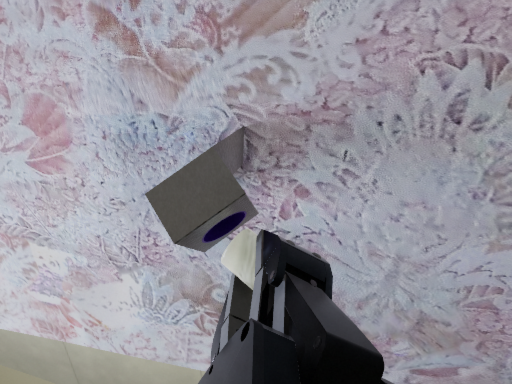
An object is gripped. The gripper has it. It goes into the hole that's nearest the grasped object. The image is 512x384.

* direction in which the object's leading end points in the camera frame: [-0.77, -0.58, 0.27]
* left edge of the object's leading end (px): [220, 261]
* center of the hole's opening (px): [224, 227]

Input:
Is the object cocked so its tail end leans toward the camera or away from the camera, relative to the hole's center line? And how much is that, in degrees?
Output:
0.9° toward

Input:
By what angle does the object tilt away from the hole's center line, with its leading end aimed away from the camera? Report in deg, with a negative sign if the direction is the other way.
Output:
0.9
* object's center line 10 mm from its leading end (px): [247, 255]
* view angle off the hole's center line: 73.9°

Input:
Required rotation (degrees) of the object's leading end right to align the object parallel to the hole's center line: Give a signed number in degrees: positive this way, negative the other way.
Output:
16.1
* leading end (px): [234, 244]
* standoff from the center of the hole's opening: 11.7 mm
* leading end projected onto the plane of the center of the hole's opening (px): [223, 228]

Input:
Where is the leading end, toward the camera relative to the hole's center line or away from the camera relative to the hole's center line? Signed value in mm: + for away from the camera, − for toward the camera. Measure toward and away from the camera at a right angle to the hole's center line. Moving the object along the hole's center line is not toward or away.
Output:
1.6
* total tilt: 16.1°
